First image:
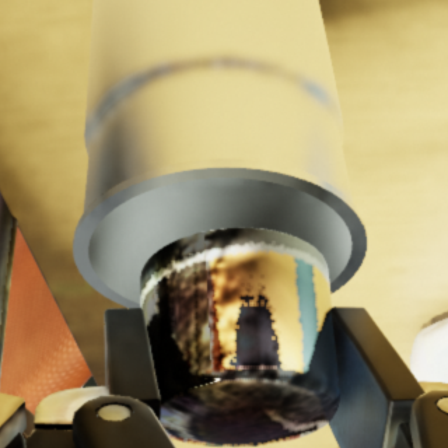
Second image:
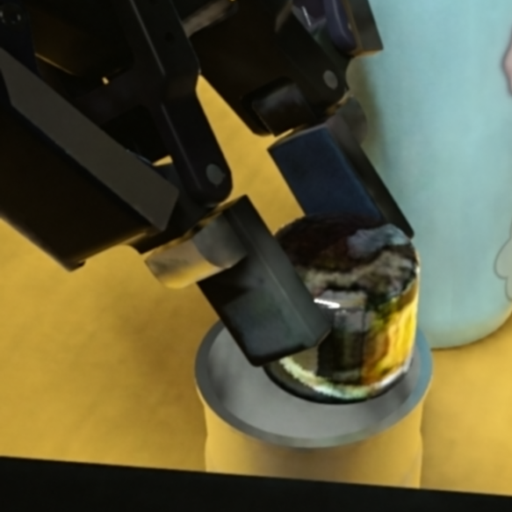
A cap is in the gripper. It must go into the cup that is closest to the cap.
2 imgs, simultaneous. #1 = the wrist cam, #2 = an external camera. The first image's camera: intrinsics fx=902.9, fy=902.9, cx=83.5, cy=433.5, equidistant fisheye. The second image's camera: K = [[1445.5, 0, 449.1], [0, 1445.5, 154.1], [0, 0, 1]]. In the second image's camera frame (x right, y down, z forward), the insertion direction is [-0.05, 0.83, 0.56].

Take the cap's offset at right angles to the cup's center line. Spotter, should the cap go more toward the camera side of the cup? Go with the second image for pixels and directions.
Yes
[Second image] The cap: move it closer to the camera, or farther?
Closer
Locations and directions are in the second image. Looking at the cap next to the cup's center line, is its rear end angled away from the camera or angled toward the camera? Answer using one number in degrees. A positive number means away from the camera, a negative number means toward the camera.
0
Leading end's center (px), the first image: (234, 275)
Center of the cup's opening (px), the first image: (220, 251)
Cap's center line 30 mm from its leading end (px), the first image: (241, 415)
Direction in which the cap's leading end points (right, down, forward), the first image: [0.02, -0.94, 0.34]
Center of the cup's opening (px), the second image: (314, 364)
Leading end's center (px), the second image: (336, 353)
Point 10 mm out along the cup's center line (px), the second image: (314, 333)
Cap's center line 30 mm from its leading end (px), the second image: (337, 255)
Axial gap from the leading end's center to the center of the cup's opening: 0.27 cm
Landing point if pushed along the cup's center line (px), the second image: (336, 362)
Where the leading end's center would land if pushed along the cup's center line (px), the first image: (233, 263)
